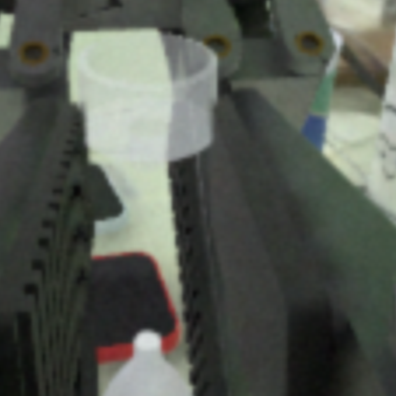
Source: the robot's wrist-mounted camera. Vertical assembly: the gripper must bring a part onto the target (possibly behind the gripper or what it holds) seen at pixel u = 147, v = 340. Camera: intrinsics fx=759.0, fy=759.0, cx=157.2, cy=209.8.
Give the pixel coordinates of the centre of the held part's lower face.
(148, 162)
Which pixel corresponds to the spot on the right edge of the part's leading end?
(166, 162)
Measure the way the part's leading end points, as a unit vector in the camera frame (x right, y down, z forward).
[0.00, 0.82, 0.57]
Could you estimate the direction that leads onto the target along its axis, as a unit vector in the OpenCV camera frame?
[-0.01, 0.83, 0.56]
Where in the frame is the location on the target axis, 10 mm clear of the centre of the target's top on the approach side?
(147, 296)
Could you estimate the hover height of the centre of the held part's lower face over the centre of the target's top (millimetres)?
34.8 mm
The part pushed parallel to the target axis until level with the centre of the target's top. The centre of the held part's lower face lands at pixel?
(148, 333)
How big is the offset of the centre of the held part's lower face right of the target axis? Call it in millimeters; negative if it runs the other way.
0.1
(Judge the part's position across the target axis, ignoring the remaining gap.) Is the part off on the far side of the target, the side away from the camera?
Yes
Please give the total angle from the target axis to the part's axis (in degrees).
0.9 degrees
